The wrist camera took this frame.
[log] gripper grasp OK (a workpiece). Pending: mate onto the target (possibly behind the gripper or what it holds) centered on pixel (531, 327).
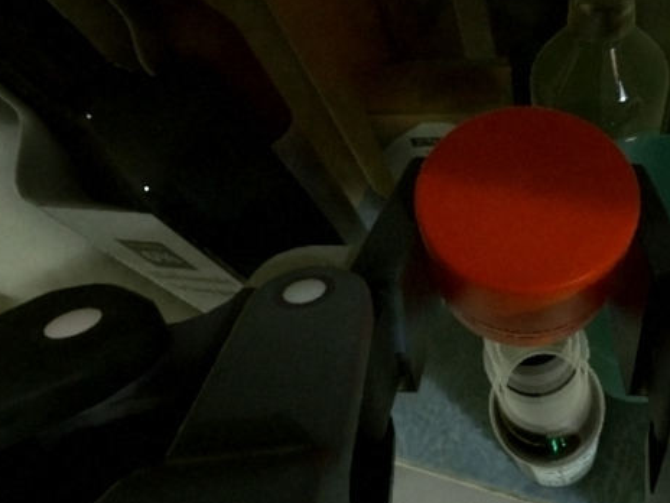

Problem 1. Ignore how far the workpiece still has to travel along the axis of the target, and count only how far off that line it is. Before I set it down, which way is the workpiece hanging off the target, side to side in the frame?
Right
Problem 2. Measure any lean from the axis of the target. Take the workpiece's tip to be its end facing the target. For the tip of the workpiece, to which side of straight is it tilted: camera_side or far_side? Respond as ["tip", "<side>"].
["tip", "far_side"]
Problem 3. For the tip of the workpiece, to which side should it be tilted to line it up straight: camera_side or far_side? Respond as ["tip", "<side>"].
["tip", "camera_side"]
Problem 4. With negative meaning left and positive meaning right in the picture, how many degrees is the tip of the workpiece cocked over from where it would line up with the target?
-5°
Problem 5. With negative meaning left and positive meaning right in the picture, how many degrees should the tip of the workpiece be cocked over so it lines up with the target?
5°
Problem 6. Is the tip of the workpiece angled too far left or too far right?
Too far left
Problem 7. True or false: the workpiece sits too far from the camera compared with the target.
False
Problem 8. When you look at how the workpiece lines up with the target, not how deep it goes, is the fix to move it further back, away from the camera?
Yes
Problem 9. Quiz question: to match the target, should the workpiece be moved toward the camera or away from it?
Away from it
